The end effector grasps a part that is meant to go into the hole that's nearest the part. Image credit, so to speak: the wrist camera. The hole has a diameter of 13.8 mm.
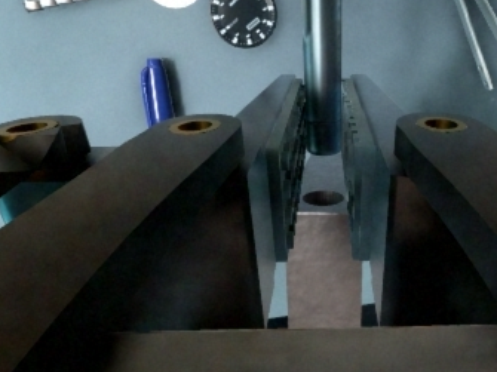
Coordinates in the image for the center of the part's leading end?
x=324, y=150
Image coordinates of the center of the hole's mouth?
x=323, y=197
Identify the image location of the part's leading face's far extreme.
x=323, y=144
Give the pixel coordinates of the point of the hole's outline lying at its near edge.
x=323, y=206
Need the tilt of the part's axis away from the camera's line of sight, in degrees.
69°
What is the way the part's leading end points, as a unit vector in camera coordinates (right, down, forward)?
[0.00, 0.91, 0.41]
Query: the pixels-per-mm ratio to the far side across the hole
1.1
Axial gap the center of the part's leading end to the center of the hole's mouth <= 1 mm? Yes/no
no
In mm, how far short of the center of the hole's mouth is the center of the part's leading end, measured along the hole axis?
16.3 mm
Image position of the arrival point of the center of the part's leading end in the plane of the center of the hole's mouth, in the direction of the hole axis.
x=324, y=197
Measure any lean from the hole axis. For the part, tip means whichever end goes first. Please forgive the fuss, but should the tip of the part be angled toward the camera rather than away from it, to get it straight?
Yes
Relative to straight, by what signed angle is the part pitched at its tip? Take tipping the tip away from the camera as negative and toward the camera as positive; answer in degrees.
-7°
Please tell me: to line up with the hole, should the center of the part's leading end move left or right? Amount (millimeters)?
left, 0.4 mm
